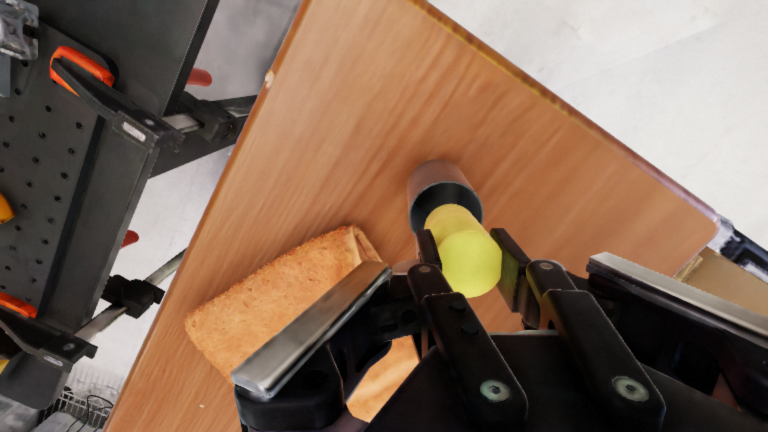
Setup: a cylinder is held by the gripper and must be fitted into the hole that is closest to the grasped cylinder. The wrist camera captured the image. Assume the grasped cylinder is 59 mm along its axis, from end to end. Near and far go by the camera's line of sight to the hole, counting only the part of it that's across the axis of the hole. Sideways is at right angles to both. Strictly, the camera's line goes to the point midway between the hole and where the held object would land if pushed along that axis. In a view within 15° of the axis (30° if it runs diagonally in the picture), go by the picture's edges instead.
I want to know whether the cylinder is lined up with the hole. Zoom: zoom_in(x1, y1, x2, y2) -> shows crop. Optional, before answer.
zoom_in(290, 120, 510, 340)
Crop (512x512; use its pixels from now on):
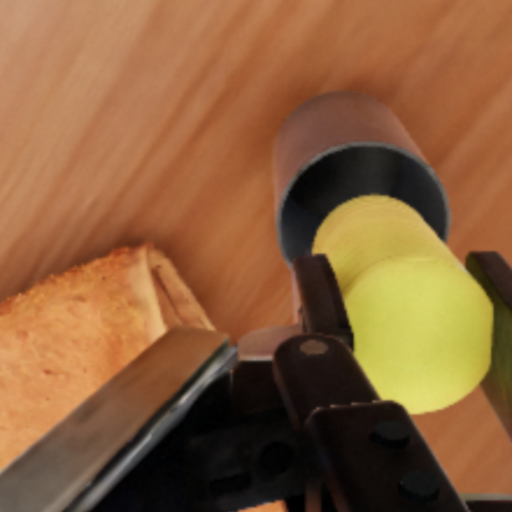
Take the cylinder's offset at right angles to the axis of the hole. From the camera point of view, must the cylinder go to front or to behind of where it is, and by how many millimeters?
To front, 5.9 mm
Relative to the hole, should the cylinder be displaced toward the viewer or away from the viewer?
Toward the viewer
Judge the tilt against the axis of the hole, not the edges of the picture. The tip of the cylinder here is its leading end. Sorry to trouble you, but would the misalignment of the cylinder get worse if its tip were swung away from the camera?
Yes
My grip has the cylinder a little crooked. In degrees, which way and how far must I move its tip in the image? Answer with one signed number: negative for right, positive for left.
-2°
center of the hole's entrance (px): (362, 225)
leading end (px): (372, 252)
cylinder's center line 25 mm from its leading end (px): (387, 282)
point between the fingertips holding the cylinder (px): (394, 296)
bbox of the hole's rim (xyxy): [280, 145, 445, 299]
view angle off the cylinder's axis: 17°
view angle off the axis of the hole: 22°
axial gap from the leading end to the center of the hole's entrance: 4.8 mm
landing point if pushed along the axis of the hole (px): (369, 245)
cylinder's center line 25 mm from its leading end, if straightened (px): (387, 297)
